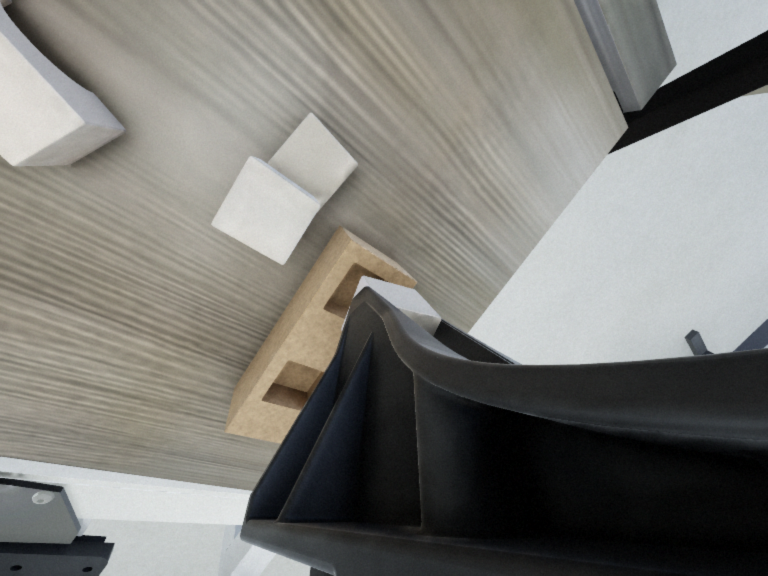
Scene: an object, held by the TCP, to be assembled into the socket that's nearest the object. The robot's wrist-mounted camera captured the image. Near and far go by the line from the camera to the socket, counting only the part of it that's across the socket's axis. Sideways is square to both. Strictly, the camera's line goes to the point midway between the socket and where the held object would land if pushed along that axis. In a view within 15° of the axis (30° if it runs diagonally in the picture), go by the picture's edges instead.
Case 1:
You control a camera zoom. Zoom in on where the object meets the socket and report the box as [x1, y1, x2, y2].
[290, 210, 430, 350]
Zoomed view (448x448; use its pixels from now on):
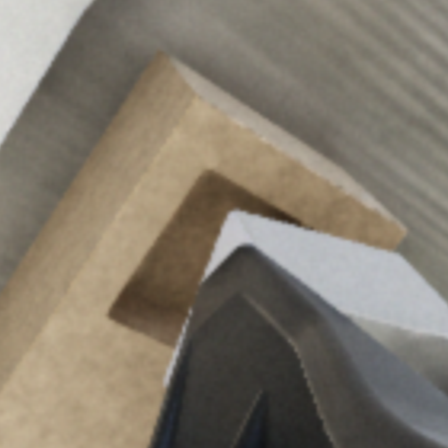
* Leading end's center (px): x=284, y=318
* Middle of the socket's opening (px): x=228, y=281
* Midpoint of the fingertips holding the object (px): x=319, y=300
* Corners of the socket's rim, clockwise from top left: x=206, y=164, x=346, y=248, x=248, y=385, x=104, y=316
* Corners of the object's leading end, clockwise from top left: x=229, y=205, x=404, y=255, x=331, y=416, x=161, y=383
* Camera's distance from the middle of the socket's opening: 15.2 cm
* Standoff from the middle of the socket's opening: 17.9 mm
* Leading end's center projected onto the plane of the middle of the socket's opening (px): x=254, y=269
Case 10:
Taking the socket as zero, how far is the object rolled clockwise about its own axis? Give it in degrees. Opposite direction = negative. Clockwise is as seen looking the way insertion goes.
-14
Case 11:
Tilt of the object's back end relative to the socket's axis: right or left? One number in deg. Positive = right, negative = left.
-1
